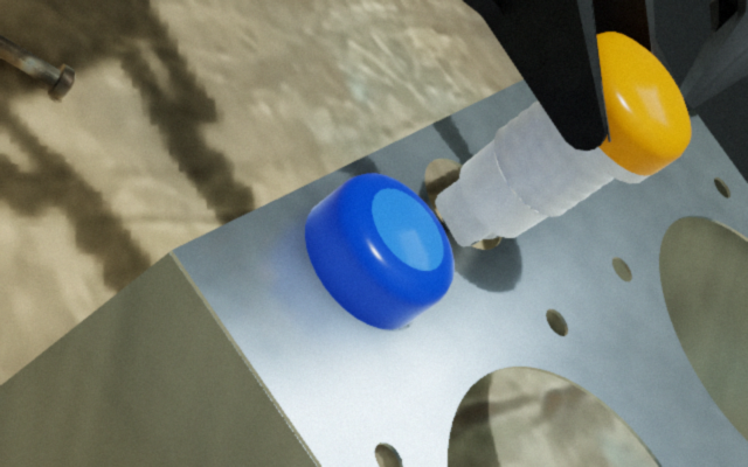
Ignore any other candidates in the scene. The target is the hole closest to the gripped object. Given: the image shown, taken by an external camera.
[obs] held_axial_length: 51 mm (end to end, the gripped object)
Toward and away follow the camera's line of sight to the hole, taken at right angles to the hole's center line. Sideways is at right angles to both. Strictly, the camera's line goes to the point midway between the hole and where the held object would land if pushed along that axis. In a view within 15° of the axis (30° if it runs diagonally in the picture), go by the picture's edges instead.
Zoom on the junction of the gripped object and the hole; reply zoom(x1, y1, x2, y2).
zoom(340, 60, 660, 380)
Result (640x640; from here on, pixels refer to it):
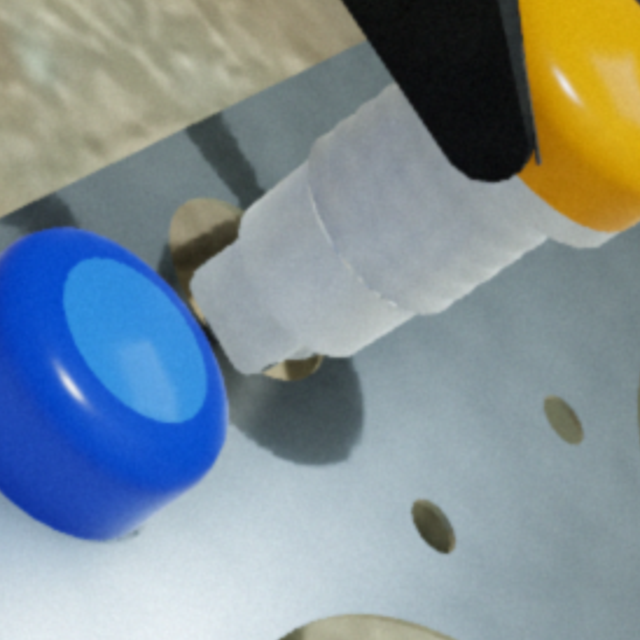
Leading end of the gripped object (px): (242, 322)
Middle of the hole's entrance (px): (248, 288)
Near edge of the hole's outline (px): (202, 322)
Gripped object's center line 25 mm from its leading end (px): (423, 193)
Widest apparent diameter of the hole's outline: 213 px
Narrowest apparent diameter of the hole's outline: 110 px
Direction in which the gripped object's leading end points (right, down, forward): [-0.66, 0.49, 0.57]
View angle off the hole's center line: 59°
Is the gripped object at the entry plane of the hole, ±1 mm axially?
Yes
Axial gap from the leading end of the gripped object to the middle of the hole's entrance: 0.4 mm
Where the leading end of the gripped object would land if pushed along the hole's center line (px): (239, 325)
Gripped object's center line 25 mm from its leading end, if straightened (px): (422, 188)
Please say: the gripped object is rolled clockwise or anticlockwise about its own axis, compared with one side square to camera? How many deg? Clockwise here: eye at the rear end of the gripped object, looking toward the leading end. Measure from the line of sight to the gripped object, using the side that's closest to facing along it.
11° clockwise
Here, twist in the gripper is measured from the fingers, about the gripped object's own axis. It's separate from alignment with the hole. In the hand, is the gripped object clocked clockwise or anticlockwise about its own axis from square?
Clockwise
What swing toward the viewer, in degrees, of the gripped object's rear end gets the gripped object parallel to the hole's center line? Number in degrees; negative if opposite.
-1
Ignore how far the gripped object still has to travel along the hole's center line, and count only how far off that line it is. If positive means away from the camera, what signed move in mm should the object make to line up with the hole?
+5.6 mm
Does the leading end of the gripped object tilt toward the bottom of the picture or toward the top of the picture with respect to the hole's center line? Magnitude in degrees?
1° up
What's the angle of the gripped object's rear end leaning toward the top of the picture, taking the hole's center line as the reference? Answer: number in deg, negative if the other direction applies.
-1
